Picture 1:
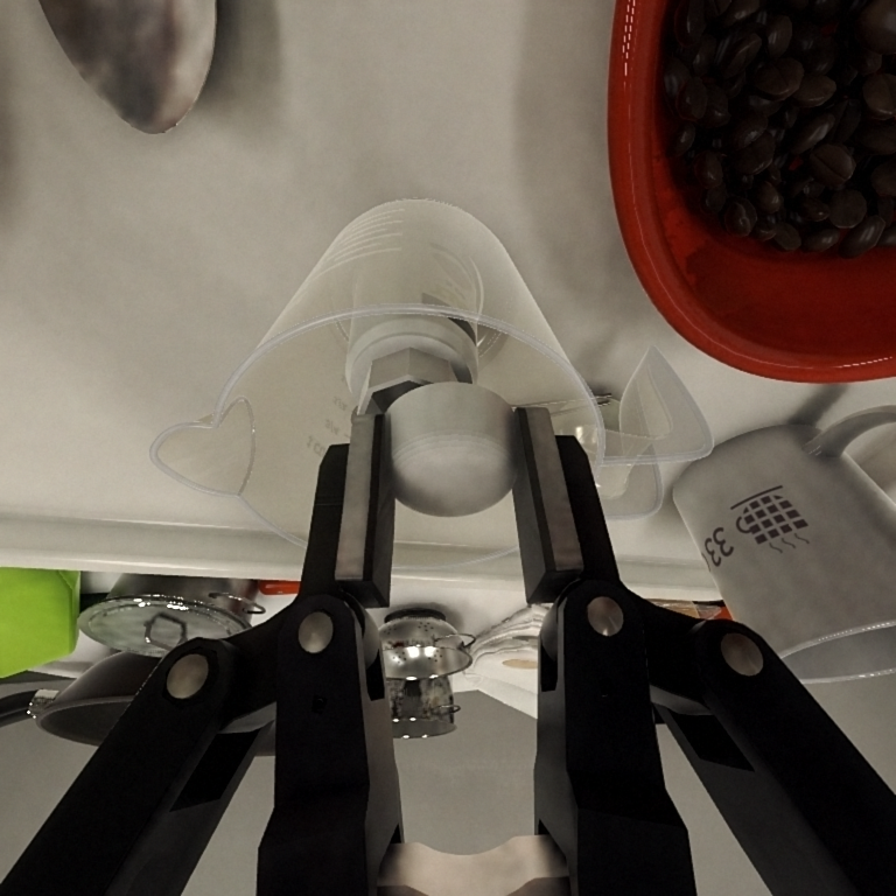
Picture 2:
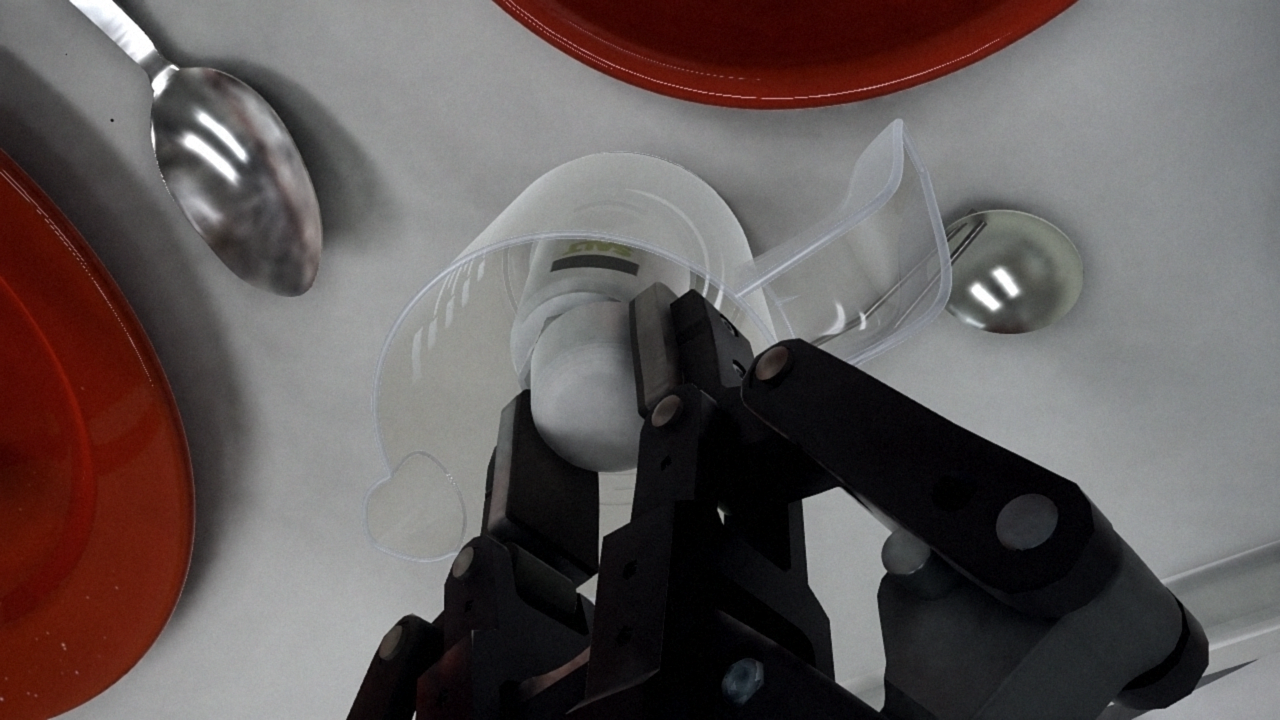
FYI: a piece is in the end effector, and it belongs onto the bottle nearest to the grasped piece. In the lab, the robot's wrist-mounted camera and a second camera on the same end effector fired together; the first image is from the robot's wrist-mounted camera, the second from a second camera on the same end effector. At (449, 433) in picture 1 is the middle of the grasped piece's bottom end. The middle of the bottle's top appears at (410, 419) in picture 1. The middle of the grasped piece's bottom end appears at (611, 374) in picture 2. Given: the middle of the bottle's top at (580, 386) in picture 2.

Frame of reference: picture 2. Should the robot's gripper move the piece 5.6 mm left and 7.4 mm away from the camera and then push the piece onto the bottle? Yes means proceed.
No. Tilt the piece's tail end 3.4° left, pivoting on its leading end. Then make that move, and slide it straight on.
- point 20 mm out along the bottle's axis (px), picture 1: (407, 482)
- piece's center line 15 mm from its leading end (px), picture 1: (451, 485)
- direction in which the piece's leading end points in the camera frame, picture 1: [-0.04, -0.77, 0.64]
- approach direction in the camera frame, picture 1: [-0.03, -0.72, 0.69]
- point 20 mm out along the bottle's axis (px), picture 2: (565, 437)
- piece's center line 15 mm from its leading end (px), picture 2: (607, 415)
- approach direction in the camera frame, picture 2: [0.08, -0.46, 0.89]
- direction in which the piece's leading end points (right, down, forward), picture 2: [0.03, -0.50, 0.87]
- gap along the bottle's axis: 5.1 mm
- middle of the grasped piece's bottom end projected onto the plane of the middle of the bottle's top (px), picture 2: (614, 362)
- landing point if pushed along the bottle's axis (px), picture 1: (448, 419)

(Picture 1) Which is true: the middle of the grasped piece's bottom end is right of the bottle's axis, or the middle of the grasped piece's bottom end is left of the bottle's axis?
right
